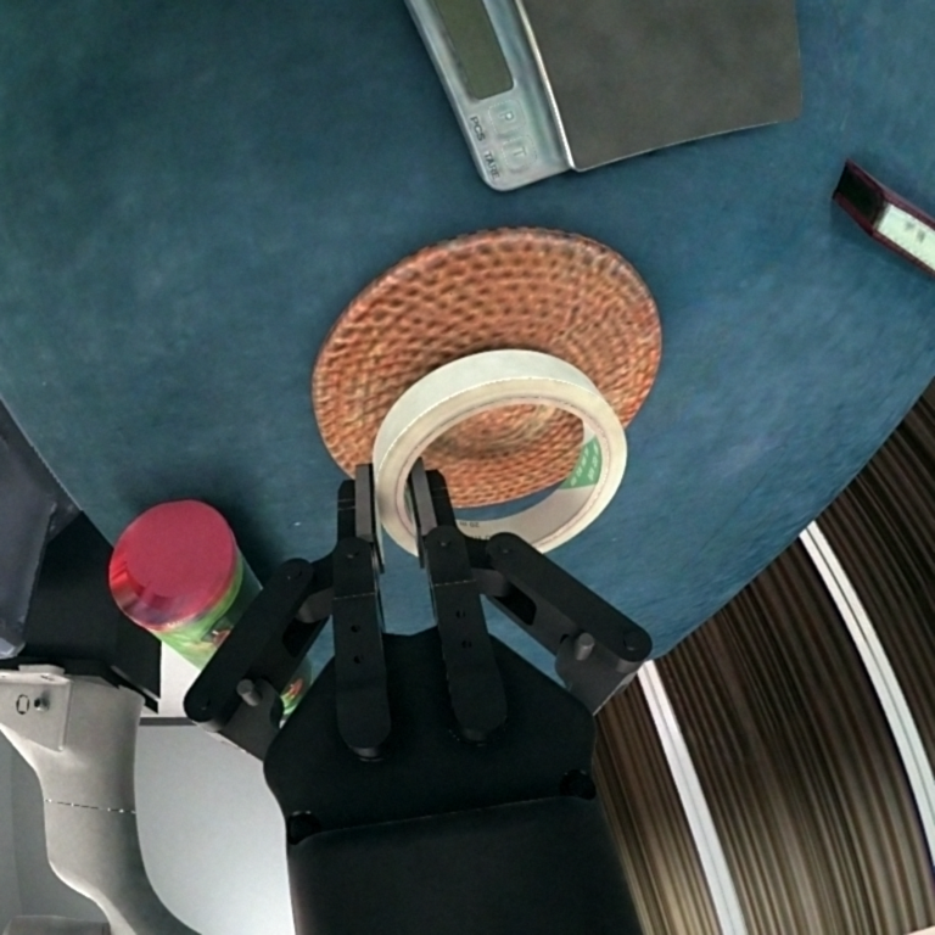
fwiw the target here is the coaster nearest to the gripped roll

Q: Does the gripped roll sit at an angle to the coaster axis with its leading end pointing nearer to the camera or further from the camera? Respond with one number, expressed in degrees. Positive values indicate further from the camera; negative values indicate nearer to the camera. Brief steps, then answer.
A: Leading end at (495, 456)
10 mm back along its center line: (500, 472)
If it were straight, that would be at (501, 474)
The difference has a component of 2.5 px nearer to the camera
At about 1.48 px/mm, that's 2.5 / 1.48 = 1.7 mm
Its tail end leans asin(1.7 / 10) = 10° that way, so its leading end points further from the camera
Answer: 10
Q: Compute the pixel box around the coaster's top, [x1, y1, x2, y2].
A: [317, 231, 661, 508]
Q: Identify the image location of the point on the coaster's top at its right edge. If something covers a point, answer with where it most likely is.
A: (664, 340)
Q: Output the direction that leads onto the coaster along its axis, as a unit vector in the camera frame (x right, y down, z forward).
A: [-0.23, -0.76, 0.61]
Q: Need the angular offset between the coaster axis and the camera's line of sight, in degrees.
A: 47°
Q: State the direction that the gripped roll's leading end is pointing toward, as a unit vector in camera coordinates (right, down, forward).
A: [-0.19, -0.65, 0.73]
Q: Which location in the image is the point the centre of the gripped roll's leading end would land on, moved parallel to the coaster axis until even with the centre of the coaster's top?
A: (479, 412)
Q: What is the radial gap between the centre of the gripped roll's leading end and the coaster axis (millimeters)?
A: 11.5 mm
